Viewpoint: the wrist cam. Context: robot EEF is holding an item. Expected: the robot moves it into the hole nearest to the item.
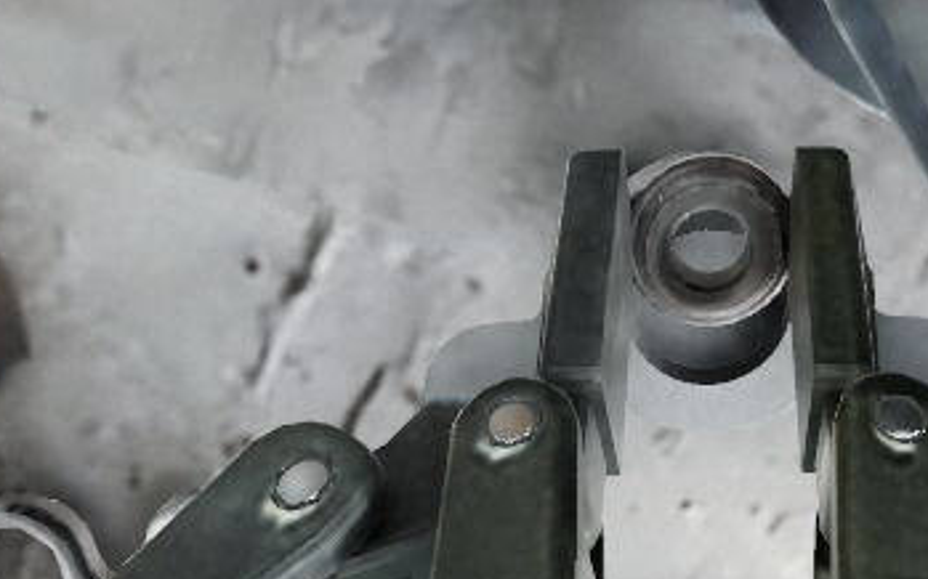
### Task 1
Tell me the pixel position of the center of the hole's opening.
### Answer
(708, 309)
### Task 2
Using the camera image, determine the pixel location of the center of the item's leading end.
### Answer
(710, 235)
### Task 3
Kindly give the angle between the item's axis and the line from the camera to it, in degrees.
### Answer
11°
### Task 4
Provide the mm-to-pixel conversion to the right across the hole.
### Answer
6.4
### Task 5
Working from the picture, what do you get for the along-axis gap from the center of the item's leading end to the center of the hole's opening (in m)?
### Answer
0.0021 m
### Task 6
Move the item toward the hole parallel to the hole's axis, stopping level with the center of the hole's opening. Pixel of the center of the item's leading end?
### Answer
(710, 231)
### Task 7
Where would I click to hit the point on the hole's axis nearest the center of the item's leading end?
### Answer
(708, 314)
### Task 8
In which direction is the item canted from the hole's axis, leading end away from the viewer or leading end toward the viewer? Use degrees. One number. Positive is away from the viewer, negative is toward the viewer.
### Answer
5
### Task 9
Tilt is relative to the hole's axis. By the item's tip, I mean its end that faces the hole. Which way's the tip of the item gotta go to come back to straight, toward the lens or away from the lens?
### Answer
Toward
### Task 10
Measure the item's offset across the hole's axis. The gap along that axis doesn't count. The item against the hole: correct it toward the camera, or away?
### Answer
away
